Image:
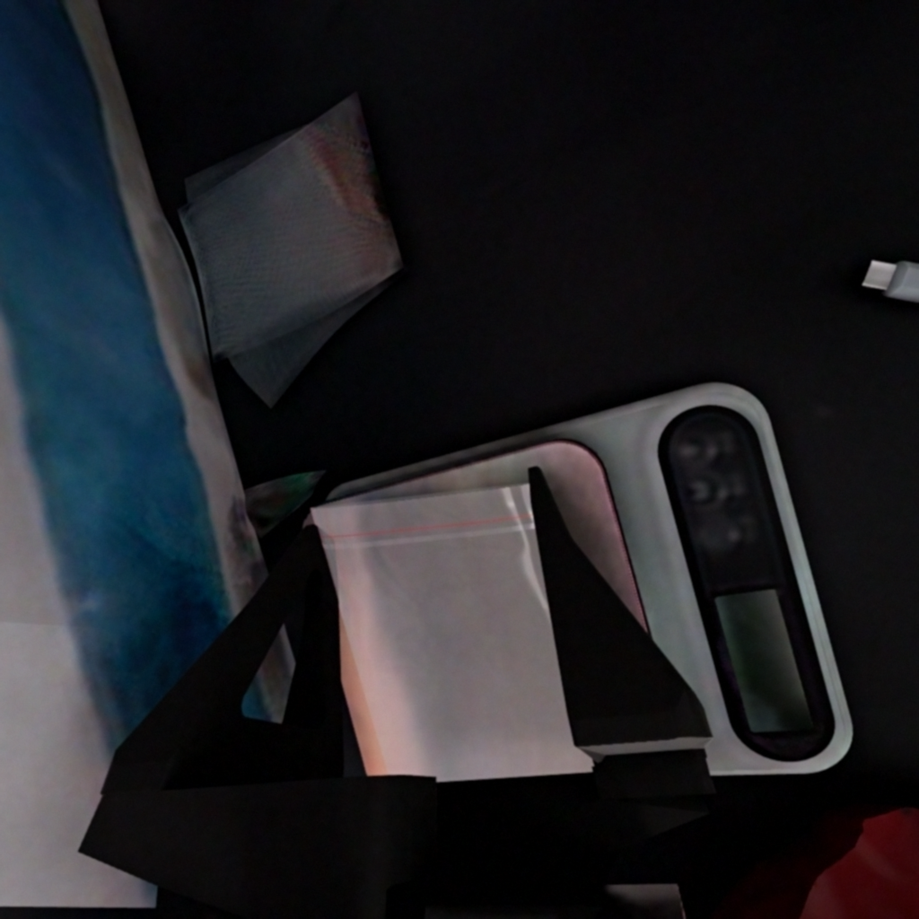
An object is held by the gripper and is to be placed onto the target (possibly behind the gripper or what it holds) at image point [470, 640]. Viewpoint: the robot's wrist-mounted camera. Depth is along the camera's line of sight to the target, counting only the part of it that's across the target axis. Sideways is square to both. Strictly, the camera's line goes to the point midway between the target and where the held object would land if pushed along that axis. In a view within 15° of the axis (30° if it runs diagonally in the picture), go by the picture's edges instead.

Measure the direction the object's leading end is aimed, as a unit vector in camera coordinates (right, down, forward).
[0.23, -0.11, 0.97]
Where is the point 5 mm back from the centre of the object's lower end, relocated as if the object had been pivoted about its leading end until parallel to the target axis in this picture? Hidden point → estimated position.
(454, 655)
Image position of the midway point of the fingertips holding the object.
(421, 505)
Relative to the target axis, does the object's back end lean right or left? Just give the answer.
right
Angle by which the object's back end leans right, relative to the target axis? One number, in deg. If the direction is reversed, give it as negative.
4
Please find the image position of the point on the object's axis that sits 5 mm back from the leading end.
(455, 655)
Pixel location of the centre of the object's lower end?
(459, 647)
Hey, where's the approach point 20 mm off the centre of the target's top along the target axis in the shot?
(452, 669)
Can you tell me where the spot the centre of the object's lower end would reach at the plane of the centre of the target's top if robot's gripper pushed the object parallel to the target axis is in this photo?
(472, 627)
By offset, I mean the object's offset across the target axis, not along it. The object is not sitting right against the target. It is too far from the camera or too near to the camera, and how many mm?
Too near to the camera, by 4.9 mm.
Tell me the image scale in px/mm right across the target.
2.8
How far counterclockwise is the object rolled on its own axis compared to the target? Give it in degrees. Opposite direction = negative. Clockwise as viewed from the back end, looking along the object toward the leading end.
-1
